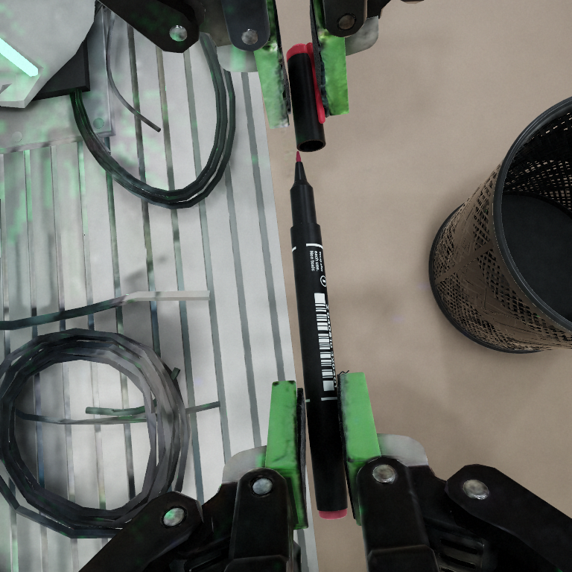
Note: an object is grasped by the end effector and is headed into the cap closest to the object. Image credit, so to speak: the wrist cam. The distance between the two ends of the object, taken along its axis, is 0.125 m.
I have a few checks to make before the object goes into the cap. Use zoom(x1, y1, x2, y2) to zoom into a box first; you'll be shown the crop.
zoom(250, 130, 350, 230)
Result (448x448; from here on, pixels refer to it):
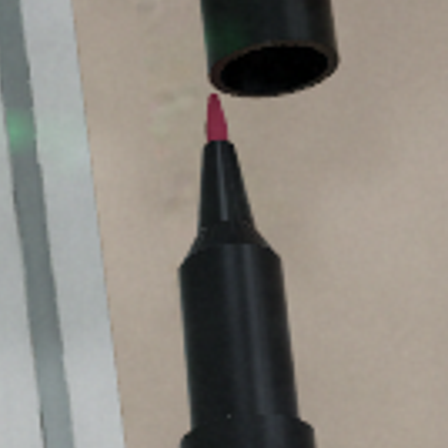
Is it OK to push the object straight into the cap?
No. Swing the object's tail end 8° to the far side, pivoting on its leading end. Move the object 5 mm right and 2 mm to the near side. Then slide it straight in.
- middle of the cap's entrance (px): (273, 69)
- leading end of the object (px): (213, 94)
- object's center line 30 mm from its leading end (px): (246, 429)
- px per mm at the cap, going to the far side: 5.2
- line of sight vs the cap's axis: 66°
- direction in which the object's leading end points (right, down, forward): [-0.08, -0.96, 0.27]
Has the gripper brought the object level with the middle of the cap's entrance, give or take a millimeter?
yes
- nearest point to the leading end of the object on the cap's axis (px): (274, 73)
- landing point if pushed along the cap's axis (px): (212, 90)
